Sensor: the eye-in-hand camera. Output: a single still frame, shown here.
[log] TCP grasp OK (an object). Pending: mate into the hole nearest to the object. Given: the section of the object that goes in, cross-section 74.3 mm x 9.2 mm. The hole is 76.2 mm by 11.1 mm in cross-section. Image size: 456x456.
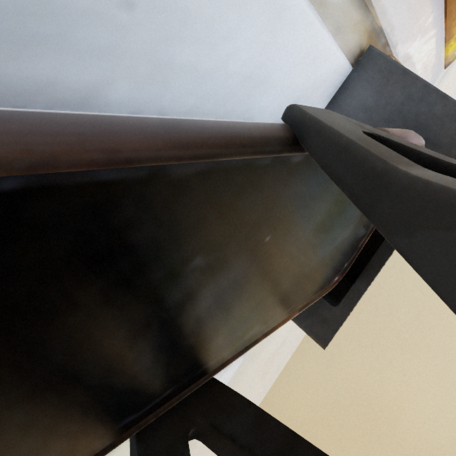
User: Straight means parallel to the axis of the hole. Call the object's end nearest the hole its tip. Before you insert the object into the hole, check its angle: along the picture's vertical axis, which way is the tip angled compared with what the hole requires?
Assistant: Up
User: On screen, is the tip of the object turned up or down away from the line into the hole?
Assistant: up
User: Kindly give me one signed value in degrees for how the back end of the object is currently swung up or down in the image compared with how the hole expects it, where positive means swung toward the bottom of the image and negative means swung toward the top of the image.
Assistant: +5.7°
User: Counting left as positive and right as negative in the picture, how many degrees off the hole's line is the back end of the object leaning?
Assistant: 13.3°
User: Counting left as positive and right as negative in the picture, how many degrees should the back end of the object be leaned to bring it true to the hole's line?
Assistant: -13.3°
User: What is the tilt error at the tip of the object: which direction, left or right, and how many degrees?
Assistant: Right, 13.3°
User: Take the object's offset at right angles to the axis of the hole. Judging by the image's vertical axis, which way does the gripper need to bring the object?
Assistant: Down
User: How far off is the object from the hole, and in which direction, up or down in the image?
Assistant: 7 mm up
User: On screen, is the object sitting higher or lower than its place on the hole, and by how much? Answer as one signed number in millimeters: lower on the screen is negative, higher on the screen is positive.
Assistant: +7 mm
